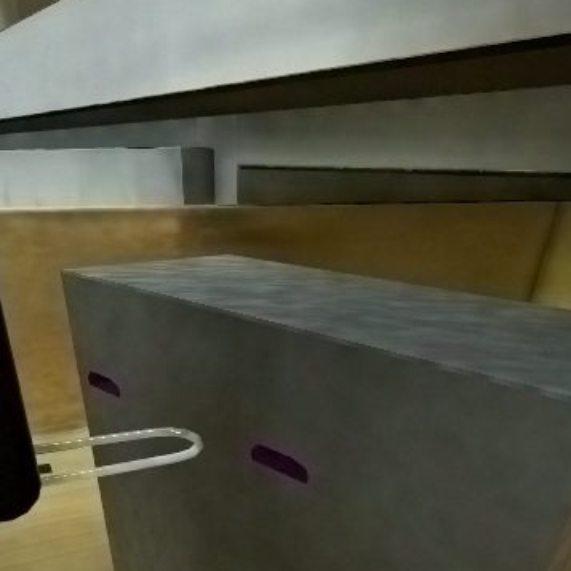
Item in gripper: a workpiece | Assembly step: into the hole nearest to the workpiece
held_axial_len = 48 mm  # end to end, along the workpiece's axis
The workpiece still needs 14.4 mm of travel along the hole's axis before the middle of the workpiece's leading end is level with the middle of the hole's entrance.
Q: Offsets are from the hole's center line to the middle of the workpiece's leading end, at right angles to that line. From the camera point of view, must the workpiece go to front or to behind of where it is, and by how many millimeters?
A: To behind, 4.3 mm
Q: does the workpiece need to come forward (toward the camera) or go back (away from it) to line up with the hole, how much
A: back, 4.3 mm
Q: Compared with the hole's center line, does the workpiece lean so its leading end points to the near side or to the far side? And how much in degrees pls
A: 15° to the near side
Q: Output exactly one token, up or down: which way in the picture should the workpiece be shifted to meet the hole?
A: down
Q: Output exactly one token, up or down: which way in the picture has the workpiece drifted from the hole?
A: up
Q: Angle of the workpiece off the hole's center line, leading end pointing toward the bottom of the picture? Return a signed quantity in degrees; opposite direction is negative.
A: 8
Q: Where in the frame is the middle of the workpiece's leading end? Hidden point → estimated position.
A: (201, 438)
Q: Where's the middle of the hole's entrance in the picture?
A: (278, 462)
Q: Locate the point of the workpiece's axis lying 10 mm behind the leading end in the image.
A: (118, 451)
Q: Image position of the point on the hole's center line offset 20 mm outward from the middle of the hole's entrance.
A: (163, 505)
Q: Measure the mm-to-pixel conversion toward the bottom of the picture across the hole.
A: 7.2
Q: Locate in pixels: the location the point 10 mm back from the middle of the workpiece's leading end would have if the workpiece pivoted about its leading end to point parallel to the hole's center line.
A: (129, 460)
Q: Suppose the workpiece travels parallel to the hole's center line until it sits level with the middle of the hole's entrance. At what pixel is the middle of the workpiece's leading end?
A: (285, 412)
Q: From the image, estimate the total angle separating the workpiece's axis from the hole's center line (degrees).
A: 17
